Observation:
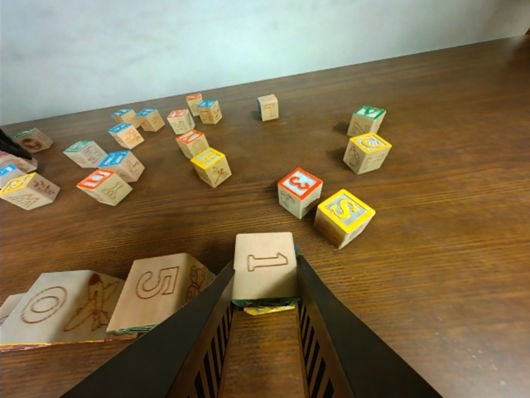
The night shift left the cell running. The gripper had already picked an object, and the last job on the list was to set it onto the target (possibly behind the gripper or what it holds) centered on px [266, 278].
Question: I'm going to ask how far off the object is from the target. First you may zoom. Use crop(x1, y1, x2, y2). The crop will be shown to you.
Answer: crop(180, 220, 300, 340)
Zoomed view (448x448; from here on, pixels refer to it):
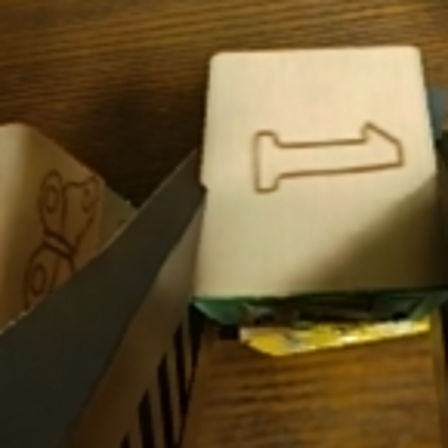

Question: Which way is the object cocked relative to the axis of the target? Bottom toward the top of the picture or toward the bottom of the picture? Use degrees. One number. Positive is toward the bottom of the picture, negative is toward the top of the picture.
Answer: 0

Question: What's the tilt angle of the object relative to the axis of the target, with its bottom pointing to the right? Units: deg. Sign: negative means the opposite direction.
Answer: -6

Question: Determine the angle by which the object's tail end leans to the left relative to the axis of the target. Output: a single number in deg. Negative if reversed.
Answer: -6

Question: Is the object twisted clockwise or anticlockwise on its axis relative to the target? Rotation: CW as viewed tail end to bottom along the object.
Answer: clockwise

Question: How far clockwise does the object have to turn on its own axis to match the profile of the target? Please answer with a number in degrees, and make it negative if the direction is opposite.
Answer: -6
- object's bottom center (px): [320, 216]
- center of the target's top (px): [324, 220]
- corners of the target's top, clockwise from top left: [232, 145], [393, 117], [435, 309], [240, 343]
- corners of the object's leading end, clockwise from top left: [235, 128], [400, 122], [424, 322], [224, 330]
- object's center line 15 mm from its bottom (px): [319, 189]
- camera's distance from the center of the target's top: 11.3 cm

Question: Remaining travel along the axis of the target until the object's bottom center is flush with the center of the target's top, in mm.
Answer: Hard to tell when looking along the axis: roughly 0 to 6 mm. A look from the side would settle it.
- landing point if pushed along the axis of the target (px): [323, 221]
